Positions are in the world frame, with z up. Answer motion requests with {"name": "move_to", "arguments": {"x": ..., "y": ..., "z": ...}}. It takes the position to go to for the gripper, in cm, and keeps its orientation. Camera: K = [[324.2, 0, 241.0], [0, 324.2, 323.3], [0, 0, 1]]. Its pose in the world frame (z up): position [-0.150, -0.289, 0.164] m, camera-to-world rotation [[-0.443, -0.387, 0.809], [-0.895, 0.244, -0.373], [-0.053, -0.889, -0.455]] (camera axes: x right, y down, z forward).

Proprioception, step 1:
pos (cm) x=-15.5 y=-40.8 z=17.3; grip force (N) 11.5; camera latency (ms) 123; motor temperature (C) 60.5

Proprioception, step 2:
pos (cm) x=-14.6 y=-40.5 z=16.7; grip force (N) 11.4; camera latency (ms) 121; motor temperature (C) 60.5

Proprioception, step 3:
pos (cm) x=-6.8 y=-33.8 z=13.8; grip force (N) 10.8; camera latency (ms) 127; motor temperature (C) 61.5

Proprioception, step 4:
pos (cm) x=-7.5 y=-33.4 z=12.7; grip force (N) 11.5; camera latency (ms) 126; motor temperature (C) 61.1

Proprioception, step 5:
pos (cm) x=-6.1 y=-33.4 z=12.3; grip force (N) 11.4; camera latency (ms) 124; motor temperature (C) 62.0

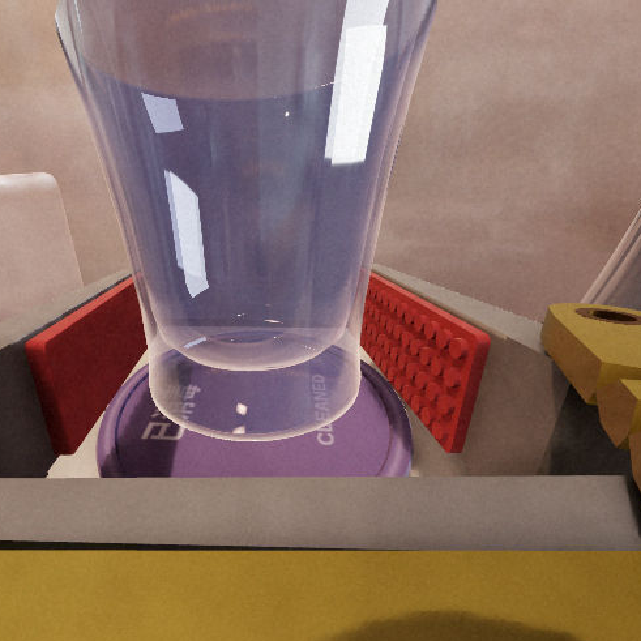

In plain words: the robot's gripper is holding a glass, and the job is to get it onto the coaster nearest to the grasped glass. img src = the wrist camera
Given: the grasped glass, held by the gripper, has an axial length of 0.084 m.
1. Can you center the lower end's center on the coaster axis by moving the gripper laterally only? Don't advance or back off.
{"name": "move_to", "arguments": {"x": -6.6, "y": -33.0, "z": 12.3}}
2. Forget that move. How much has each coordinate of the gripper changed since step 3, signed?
x=0.7 y=0.4 z=-1.5
